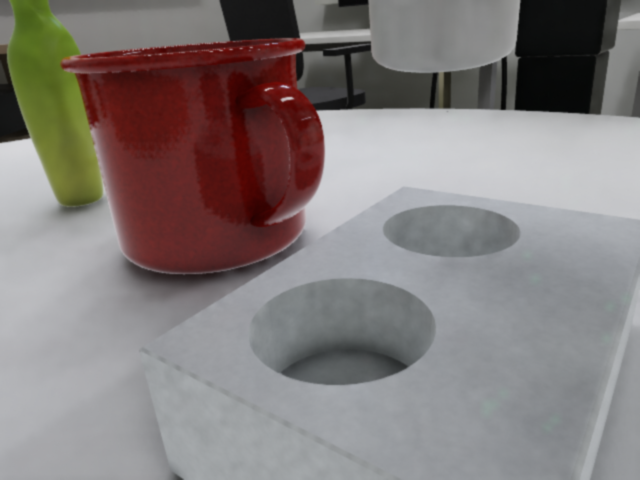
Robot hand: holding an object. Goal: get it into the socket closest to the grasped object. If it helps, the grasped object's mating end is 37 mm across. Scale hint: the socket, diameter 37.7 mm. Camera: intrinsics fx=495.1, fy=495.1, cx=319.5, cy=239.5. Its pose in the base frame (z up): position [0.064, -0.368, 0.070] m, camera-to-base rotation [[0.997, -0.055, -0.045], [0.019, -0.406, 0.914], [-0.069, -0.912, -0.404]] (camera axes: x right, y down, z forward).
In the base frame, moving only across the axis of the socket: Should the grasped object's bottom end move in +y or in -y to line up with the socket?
-y

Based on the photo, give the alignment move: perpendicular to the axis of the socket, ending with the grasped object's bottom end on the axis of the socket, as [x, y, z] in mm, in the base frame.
[1.4, -10.8, 0.0]

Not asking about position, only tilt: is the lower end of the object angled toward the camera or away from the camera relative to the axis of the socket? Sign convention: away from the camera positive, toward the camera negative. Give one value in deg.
+9.5

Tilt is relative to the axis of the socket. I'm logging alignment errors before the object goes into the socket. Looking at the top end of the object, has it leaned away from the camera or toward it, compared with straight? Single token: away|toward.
toward

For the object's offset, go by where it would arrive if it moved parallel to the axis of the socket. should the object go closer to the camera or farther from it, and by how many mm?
closer to the camera, 10.2 mm
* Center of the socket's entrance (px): [449, 228]
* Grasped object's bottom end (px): [441, 55]
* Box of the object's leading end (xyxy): [373, 39, 513, 75]
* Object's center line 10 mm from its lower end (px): [441, 15]
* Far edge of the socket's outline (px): [449, 205]
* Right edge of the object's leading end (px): [513, 50]
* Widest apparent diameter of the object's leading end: 140 px
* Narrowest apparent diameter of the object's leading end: 34 px
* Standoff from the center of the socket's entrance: 45.7 mm
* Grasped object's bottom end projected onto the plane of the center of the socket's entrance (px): [436, 214]
